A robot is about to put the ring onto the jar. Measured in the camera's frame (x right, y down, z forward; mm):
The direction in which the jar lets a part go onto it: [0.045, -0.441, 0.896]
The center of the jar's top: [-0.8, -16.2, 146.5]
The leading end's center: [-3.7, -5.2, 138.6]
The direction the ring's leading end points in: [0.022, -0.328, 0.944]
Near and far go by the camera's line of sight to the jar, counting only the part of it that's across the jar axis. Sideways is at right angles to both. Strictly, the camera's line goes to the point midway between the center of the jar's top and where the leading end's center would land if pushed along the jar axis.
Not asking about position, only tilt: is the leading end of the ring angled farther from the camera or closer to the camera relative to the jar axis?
Farther
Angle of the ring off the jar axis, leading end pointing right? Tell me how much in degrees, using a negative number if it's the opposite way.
-0.2
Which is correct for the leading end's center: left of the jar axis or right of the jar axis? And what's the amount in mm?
Left, 1.3 mm
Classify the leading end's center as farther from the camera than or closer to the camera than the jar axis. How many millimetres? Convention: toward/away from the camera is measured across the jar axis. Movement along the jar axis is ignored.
Farther, 6.6 mm
